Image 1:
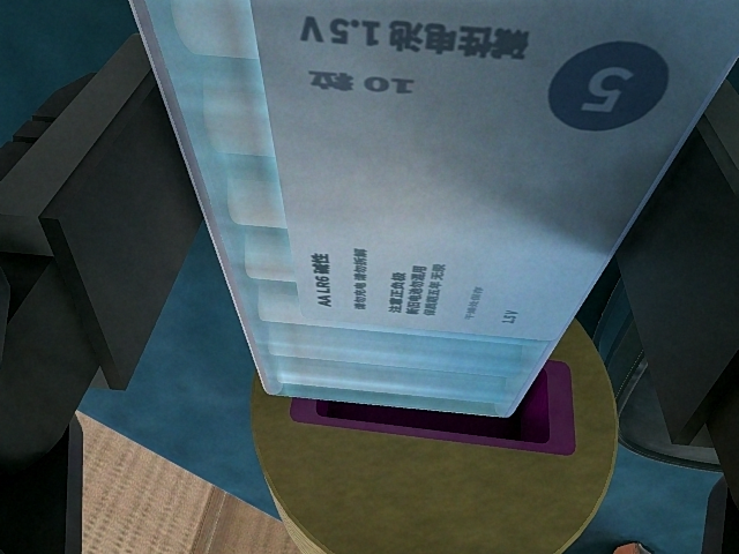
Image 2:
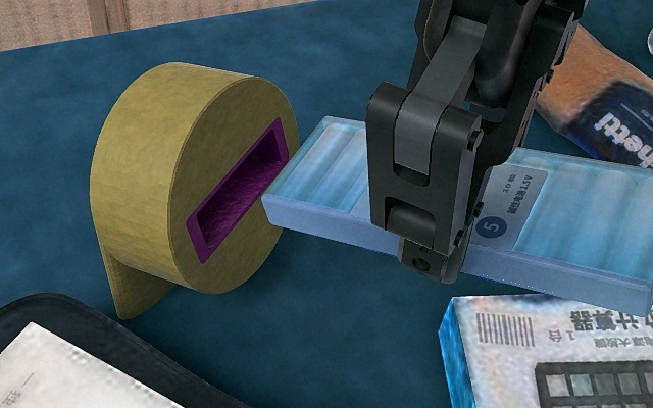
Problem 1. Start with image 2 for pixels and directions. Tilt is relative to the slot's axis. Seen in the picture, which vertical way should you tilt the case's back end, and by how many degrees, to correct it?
Down, 2°
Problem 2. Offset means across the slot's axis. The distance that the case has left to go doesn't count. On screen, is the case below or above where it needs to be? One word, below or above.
above
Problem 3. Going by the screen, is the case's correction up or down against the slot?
The correction is down on the screen.
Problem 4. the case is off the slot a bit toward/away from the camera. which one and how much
away, 2.2 mm
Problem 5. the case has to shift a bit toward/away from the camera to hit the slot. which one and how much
toward, 2.2 mm
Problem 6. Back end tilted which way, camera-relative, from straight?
Toward the camera.
